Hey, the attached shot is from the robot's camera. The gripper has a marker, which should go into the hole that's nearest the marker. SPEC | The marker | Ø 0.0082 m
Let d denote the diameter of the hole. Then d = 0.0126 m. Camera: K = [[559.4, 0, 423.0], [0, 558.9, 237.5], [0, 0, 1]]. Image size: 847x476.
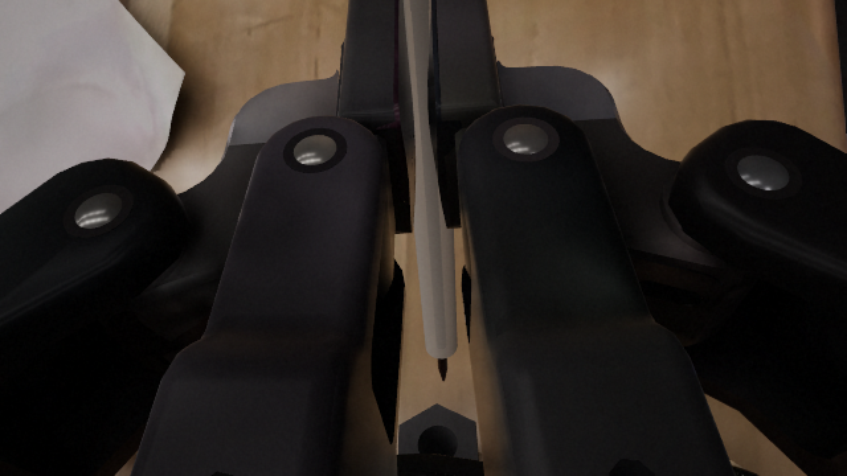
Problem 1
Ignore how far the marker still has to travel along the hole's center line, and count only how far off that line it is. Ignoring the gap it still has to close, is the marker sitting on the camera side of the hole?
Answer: No

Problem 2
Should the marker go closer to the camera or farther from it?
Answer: Closer

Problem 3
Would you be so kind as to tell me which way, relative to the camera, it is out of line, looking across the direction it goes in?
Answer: Away from the camera

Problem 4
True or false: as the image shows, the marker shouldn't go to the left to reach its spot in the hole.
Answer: False

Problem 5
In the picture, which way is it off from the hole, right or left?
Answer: right

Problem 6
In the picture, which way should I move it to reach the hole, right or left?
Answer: left
